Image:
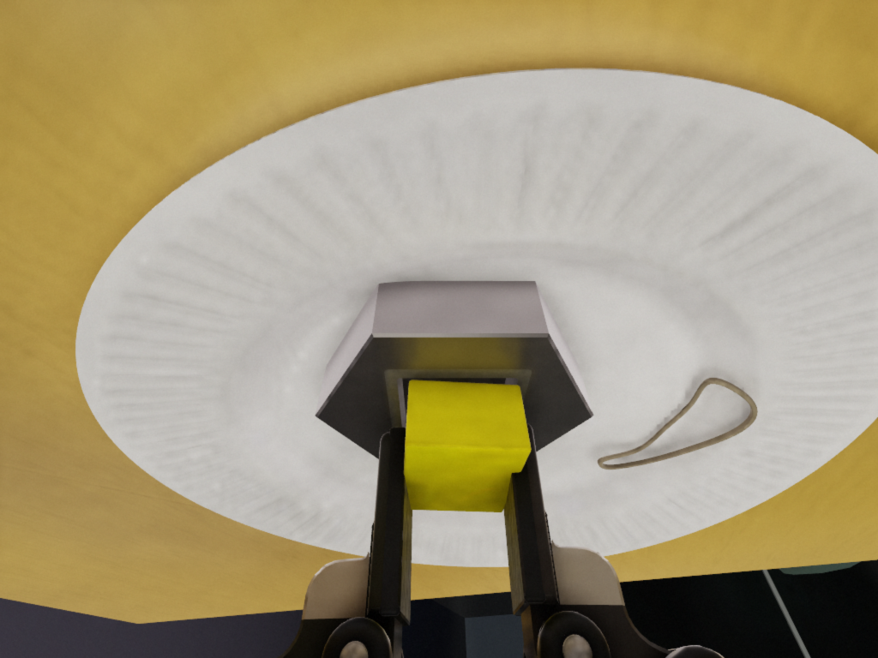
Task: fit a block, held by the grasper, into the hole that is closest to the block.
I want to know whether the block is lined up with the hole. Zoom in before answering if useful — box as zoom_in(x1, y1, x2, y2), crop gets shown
zoom_in(360, 340, 630, 610)
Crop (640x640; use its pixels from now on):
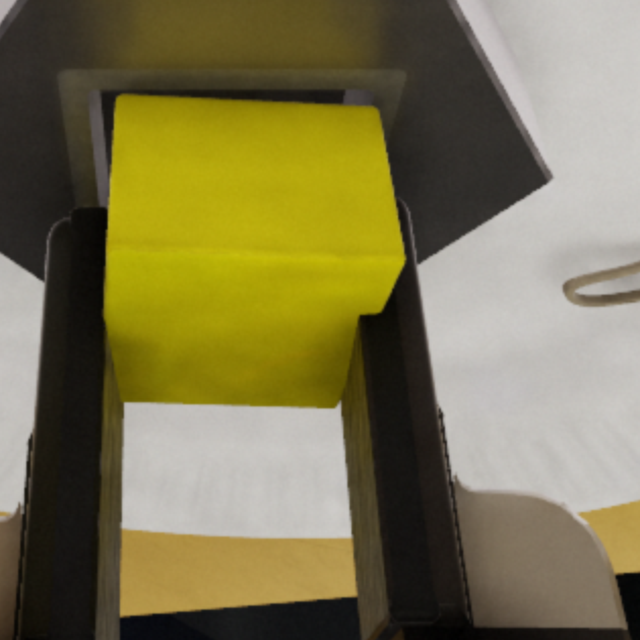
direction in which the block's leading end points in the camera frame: [0.00, -0.70, 0.71]

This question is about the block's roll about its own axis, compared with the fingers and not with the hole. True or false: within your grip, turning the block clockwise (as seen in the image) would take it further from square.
True

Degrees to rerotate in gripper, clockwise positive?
-7°
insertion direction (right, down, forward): [-0.01, -0.72, 0.69]
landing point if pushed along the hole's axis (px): (229, 172)

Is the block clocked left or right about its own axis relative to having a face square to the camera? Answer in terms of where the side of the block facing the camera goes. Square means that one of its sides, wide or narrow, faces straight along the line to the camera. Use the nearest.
right
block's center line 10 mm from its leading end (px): (233, 271)
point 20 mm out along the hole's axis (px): (231, 360)
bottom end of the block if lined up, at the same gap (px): (225, 198)

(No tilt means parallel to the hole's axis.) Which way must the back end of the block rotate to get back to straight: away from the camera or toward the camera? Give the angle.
Away from the camera, 2°

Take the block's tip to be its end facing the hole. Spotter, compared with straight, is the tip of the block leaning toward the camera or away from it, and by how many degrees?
Away from the camera, 2°
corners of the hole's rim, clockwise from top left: (86, 90), (375, 90), (334, 257), (104, 257)
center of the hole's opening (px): (224, 183)
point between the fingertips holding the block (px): (226, 249)

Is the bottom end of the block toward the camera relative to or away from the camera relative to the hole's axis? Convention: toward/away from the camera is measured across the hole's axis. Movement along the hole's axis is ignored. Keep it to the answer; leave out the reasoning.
toward

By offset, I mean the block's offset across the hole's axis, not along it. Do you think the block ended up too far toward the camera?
Yes

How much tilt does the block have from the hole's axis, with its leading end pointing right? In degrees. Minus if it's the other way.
0
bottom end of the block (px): (230, 188)

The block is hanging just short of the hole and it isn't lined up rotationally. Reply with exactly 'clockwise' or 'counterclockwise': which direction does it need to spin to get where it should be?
counterclockwise

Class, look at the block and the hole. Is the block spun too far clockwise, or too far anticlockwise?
clockwise
